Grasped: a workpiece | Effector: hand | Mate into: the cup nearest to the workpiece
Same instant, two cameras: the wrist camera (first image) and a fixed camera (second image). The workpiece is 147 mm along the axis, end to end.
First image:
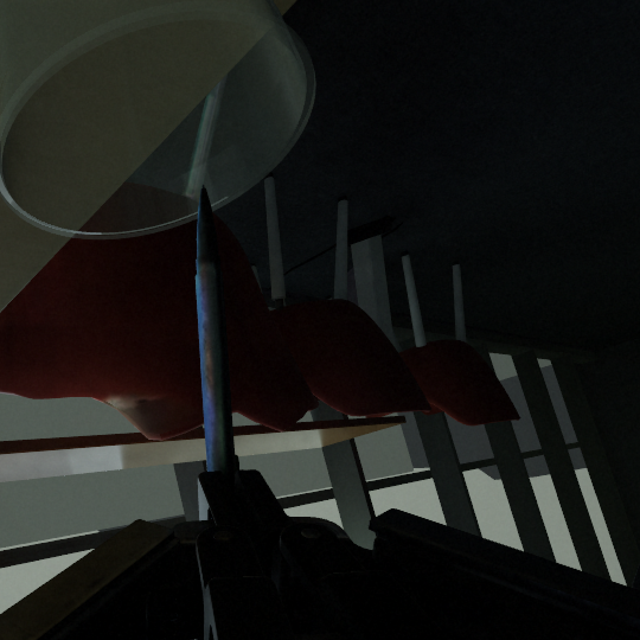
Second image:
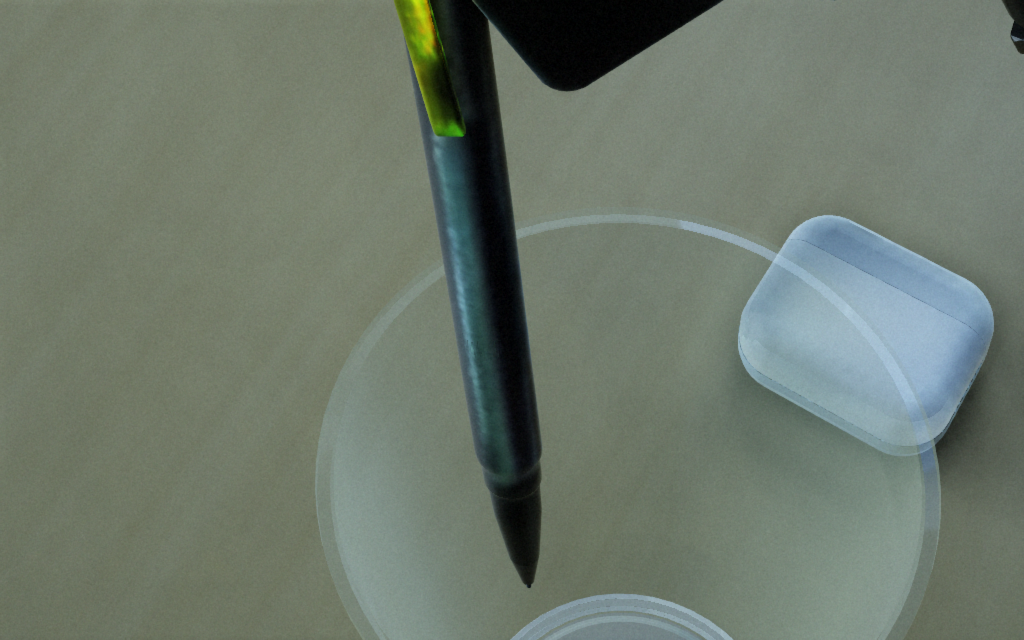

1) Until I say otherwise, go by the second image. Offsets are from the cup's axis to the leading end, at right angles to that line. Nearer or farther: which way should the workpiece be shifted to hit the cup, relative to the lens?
Farther

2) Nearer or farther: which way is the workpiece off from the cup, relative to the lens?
Nearer

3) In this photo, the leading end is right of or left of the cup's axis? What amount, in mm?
14.0 mm left

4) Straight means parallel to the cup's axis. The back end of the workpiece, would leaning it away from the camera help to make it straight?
No

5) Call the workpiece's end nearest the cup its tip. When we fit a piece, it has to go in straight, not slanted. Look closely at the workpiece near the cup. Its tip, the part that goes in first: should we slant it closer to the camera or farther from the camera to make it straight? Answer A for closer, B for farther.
B

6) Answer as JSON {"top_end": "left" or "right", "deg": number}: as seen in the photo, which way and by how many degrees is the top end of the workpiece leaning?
{"top_end": "left", "deg": 4}

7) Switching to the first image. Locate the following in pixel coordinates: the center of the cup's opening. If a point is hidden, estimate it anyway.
(152, 153)

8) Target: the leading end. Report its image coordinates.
(203, 185)

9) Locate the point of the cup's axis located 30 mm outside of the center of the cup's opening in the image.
(173, 244)

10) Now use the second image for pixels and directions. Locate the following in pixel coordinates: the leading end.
(529, 586)

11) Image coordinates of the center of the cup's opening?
(625, 465)

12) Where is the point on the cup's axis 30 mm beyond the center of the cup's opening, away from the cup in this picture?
(628, 357)

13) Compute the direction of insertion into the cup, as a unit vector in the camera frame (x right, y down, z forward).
[0.03, 0.55, 0.84]

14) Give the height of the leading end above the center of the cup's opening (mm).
2.4

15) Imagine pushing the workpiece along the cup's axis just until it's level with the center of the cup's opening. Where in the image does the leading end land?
(529, 593)

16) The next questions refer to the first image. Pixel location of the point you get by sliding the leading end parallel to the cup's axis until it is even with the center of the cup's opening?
(201, 178)

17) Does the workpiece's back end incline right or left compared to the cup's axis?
left

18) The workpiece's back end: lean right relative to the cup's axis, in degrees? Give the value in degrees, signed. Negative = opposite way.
-10
